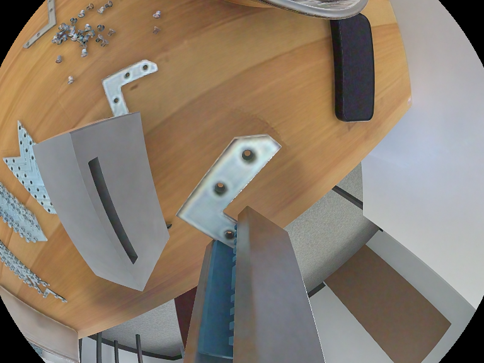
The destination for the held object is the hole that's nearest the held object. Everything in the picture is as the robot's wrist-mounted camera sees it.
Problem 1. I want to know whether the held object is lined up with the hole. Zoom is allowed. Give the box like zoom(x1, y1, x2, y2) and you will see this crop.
zoom(40, 63, 340, 363)
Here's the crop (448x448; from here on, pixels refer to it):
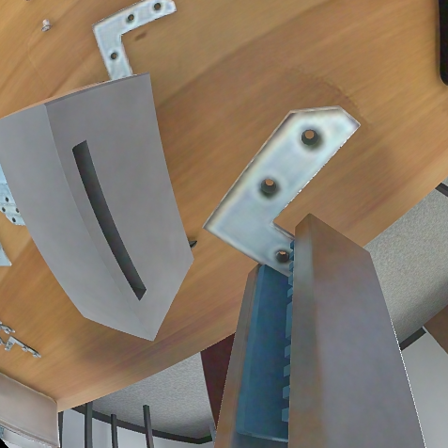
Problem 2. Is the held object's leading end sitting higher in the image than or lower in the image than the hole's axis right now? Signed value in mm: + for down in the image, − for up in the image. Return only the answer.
-4.4
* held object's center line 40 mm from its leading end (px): (356, 215)
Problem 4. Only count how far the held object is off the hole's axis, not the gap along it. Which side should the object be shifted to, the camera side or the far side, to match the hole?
The camera side, 6.8 mm.
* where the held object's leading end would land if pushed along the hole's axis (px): (126, 219)
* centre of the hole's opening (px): (111, 232)
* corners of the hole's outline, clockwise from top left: (71, 147), (86, 139), (146, 289), (139, 301)
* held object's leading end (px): (202, 225)
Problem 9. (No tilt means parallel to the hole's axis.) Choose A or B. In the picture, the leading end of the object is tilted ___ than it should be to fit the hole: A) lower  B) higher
A
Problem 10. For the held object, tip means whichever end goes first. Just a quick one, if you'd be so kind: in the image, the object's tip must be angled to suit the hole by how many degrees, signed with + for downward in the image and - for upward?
-5°
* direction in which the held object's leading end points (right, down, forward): [-0.99, 0.09, 0.07]
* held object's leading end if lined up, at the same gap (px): (190, 242)
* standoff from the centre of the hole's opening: 26.9 mm
